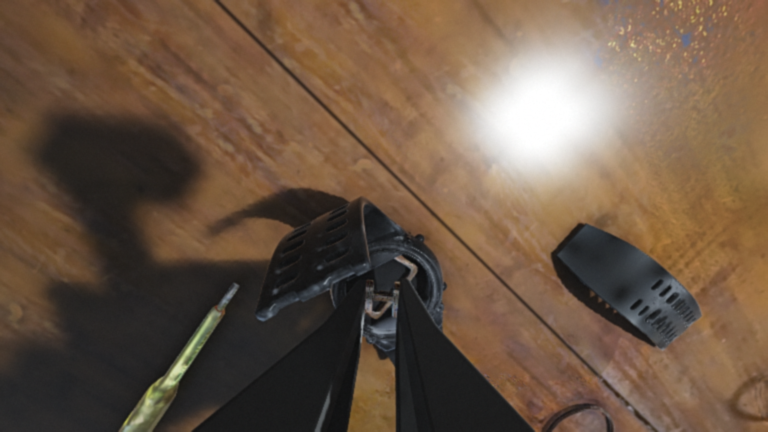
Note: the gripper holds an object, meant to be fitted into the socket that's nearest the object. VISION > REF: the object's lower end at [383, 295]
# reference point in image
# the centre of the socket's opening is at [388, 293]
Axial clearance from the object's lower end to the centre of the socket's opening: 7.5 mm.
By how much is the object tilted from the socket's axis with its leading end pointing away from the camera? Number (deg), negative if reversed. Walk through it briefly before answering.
Leading end at [383, 295]
10 mm back along its center line: [381, 312]
If it were straight, that would be at [384, 310]
The difference has a component of 1.6 px away from the camera
At about 2.55 px/mm, that's 1.6 / 2.55 = 0.6 mm
Its rear end leans asin(0.6 / 10) = 3° that way, so its leading end points toward the camera
=> -3
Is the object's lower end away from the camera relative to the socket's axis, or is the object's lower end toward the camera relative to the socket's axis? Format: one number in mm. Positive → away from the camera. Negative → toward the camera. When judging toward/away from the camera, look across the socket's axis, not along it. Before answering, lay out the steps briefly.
Leading end at [383, 295], socket at [388, 293]
Gap along the axis ≈ 7.5 mm
Pushed straight in, it lands at [382, 286]
Its miss has a component of 8.0 px toward the camera
Scale that way ≈ 2.23 px/mm
Offset = 8.0 / 2.23 = 3.6 mm
=> -3.6
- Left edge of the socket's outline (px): [344, 300]
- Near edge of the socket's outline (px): [383, 252]
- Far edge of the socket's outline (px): [393, 331]
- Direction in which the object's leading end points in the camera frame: [0.05, -0.32, 0.95]
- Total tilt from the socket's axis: 8°
